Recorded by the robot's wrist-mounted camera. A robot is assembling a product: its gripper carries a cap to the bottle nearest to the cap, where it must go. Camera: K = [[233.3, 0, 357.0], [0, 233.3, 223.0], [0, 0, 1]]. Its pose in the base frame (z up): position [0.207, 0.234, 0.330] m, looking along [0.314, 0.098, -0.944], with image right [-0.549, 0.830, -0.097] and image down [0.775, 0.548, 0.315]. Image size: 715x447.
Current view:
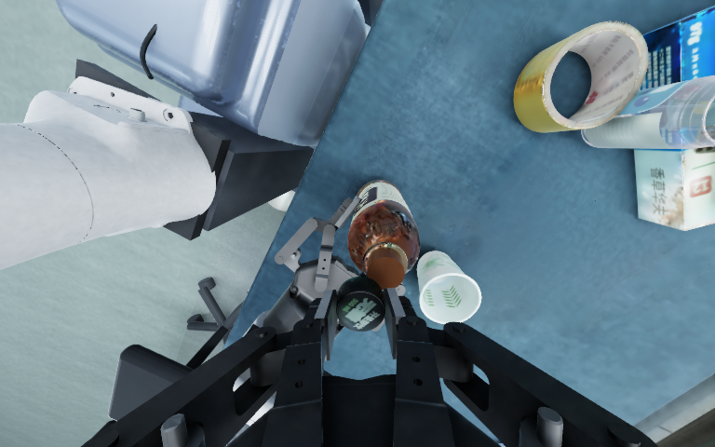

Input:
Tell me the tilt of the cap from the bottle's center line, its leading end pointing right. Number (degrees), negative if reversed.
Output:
-5
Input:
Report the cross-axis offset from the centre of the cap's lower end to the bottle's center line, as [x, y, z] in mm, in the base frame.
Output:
[-21.3, 5.7, 0.0]
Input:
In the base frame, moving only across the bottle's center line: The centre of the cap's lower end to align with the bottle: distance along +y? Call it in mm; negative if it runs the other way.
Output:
5.7
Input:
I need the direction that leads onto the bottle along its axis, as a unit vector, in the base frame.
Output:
[0.00, 0.00, -1.00]
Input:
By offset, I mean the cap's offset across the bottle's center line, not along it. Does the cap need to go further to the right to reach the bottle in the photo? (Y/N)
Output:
Y
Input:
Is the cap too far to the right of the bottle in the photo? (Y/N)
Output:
N
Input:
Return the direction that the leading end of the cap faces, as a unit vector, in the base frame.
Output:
[0.07, -0.06, -1.00]
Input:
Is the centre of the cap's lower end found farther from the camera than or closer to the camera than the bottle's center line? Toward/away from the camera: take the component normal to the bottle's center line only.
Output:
farther
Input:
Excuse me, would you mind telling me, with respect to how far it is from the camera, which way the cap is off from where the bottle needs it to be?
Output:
Too far from the camera
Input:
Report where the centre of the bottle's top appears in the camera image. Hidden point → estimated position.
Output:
(385, 273)
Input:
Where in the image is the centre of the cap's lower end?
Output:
(360, 296)
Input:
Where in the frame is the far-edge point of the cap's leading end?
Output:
(359, 315)
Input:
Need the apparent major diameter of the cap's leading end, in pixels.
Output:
46
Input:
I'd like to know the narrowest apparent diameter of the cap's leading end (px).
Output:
39
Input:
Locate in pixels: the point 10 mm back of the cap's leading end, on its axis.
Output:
(360, 305)
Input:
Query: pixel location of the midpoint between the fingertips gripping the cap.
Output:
(360, 308)
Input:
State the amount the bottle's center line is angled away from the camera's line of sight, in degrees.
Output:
30
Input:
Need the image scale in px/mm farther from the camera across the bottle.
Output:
1.3
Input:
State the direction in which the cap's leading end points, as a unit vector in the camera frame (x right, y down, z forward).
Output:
[0.01, -0.29, 0.96]
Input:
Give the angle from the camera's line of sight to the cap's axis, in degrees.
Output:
34
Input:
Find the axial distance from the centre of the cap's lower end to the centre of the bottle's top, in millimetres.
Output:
5.9
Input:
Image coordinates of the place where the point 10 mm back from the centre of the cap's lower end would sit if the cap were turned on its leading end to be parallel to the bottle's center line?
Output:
(358, 306)
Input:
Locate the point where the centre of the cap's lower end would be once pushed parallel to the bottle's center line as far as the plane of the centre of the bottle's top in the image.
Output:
(360, 291)
